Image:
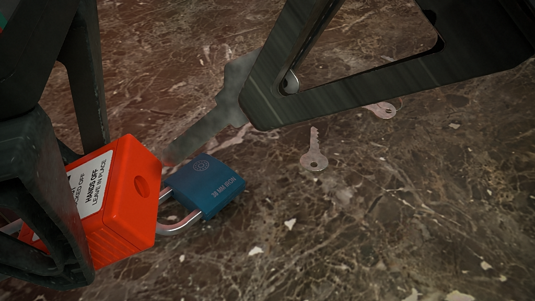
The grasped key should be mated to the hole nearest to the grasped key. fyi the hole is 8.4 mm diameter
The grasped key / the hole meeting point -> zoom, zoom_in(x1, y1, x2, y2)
zoom_in(100, 80, 270, 250)
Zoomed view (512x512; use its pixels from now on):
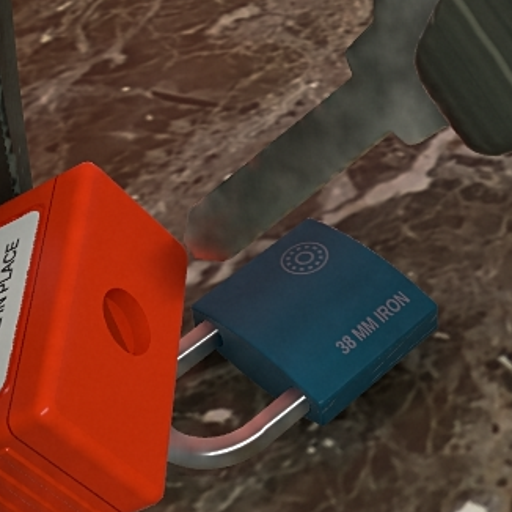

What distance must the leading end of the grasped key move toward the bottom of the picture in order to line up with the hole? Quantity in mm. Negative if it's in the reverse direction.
4.3

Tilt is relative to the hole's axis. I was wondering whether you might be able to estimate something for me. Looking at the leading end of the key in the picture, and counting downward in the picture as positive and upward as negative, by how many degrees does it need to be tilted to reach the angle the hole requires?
-11°

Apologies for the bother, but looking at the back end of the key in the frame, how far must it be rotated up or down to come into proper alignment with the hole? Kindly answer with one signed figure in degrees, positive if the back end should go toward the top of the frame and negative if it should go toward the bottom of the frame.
-11°

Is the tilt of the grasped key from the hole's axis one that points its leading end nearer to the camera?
no

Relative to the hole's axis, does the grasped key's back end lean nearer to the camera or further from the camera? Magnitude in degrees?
3° nearer

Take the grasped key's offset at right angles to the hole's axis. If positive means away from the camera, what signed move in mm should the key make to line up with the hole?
-3.6 mm

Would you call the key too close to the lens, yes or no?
No
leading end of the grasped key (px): (193, 248)
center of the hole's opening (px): (127, 321)
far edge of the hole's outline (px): (144, 312)
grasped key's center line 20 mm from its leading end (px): (316, 148)
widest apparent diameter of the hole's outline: 73 px
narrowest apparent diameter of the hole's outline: 40 px
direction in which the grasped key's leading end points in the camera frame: [-0.75, 0.56, 0.35]
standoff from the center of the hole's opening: 9.8 mm
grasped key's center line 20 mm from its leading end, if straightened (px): (338, 177)
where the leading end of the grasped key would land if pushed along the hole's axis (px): (125, 280)
